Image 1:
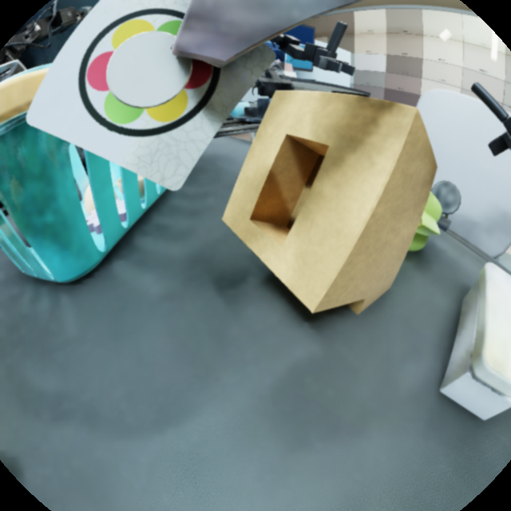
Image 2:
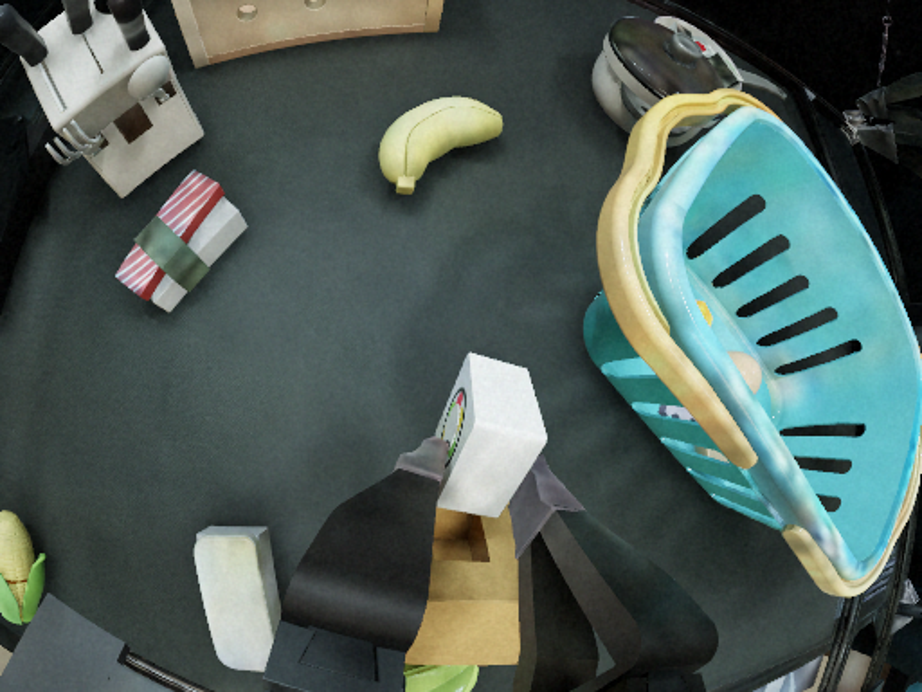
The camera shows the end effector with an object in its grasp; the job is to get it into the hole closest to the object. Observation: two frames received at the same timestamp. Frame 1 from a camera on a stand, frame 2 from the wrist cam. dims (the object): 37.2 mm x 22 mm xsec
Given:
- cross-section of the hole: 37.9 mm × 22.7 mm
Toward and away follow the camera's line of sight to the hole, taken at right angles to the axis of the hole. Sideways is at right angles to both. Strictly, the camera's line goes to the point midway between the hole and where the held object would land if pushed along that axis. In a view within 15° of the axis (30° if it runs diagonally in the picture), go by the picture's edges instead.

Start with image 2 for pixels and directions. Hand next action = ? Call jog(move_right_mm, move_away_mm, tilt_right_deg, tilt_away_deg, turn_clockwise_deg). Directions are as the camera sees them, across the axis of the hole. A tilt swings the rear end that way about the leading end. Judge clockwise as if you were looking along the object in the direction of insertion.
jog(2.6, 12.2, -11, 12, -1)

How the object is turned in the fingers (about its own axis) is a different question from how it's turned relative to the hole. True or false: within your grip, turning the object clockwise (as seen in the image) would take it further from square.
False
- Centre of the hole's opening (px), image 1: (284,186)
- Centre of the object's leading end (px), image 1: (214,118)
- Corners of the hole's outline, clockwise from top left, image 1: (285,133), (330,146), (282,247), (249,219)
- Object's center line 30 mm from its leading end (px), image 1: (110,58)
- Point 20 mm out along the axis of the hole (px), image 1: (239,170)
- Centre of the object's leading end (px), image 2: (463,473)
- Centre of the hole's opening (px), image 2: (457,529)
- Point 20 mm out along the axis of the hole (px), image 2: (466,491)
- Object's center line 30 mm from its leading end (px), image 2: (495,409)
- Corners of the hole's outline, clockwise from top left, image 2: (428,500), (477,504), (491,562), (432,559)
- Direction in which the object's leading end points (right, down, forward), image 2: [-0.33, 0.83, 0.46]
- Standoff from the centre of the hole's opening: 36 mm
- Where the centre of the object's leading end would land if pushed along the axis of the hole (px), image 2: (446,546)
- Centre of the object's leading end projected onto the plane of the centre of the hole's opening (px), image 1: (307,162)
